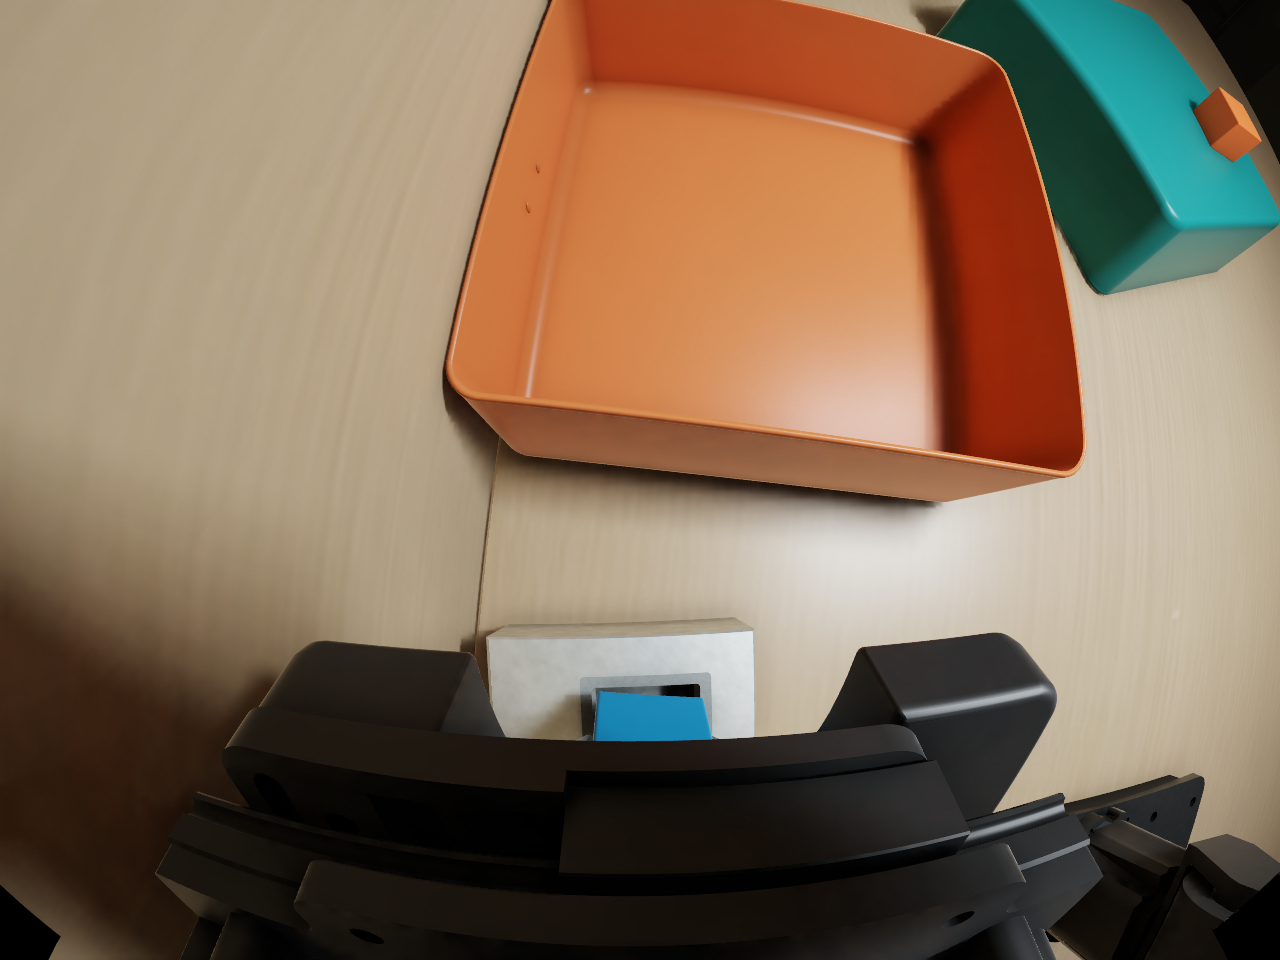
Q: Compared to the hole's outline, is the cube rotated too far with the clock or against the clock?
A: with

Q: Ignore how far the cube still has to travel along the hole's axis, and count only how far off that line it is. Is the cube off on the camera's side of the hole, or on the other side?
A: the camera's side

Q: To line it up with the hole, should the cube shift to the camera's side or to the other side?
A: the other side

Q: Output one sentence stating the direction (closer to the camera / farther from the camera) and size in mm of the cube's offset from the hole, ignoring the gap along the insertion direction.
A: The cube is 3 mm closer to the camera.

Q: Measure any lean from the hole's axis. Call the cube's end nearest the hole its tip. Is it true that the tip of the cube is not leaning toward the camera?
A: No

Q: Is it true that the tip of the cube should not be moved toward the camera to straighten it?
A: Yes
